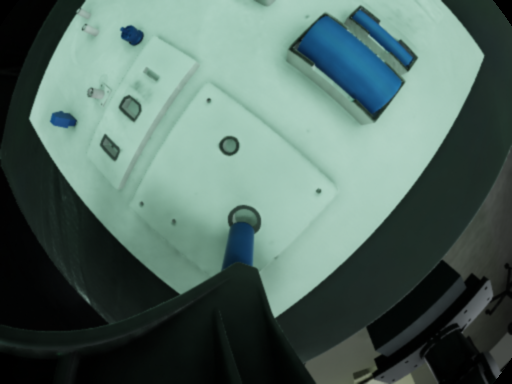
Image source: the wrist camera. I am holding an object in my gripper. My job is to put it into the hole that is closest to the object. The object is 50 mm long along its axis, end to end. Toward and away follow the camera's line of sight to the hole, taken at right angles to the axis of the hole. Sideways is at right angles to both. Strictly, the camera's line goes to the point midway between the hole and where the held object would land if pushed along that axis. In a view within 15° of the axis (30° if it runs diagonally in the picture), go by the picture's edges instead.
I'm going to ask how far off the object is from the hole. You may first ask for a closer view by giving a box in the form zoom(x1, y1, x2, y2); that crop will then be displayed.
zoom(210, 200, 310, 300)
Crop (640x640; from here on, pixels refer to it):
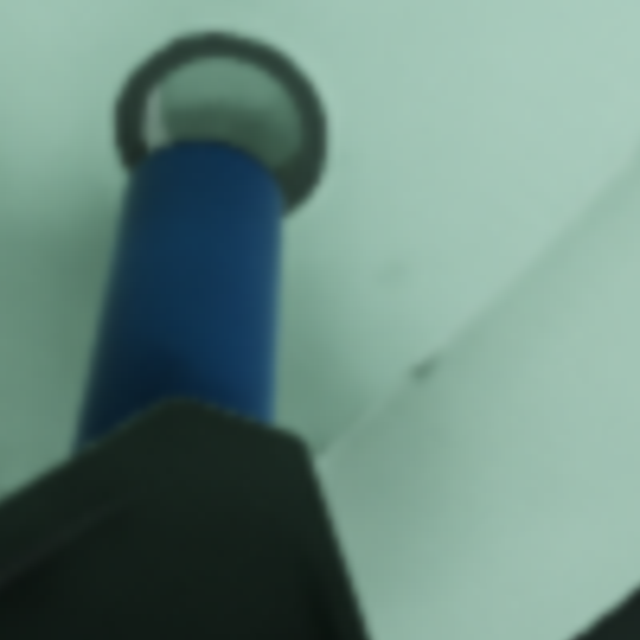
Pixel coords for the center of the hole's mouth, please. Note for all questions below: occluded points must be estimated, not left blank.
(222,135)
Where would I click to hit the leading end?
(203,201)
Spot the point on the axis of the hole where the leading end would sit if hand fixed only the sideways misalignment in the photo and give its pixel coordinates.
(209,164)
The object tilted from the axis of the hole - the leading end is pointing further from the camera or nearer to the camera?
nearer
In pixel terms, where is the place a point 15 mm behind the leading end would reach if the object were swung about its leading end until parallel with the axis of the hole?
(176,268)
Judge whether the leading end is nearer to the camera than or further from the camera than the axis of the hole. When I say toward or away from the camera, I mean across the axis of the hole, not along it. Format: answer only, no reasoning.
further
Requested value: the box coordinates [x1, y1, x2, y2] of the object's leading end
[123, 135, 284, 262]
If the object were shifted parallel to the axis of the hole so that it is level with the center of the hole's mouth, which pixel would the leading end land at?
(215,170)
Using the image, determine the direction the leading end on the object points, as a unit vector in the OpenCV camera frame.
[0.02, -0.46, 0.89]
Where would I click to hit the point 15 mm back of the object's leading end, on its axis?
(190,303)
